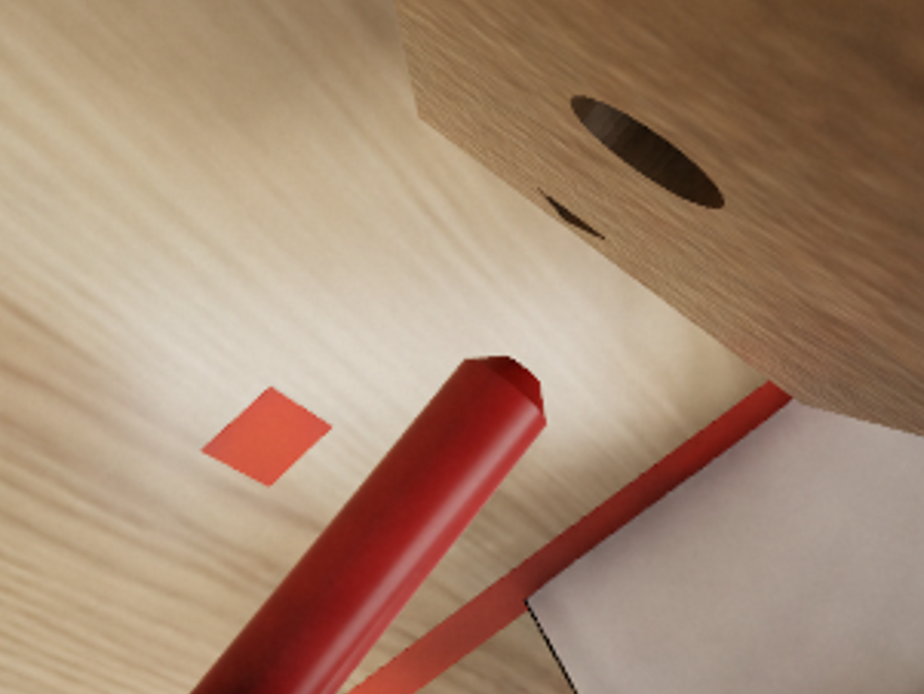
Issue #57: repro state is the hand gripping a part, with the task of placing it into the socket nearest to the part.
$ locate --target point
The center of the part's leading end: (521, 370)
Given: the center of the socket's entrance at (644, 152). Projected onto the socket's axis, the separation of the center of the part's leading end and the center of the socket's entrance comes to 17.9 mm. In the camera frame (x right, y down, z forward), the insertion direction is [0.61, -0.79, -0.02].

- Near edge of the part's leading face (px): (528, 363)
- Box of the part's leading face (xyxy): [487, 342, 556, 399]
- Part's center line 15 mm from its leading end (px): (398, 524)
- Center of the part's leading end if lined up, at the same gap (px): (491, 348)
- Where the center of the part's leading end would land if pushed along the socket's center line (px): (664, 188)
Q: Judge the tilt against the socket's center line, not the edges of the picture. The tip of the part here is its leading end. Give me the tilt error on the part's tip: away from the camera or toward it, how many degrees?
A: Away from the camera, 14°
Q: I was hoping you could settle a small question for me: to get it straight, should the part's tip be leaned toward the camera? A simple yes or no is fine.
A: Yes
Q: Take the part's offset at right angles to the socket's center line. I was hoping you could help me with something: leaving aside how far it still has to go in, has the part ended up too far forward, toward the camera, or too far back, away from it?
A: back
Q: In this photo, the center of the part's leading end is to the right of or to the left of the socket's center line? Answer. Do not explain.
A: Right
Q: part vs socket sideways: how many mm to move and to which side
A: 2.7 mm, left
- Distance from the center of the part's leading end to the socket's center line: 6.6 mm
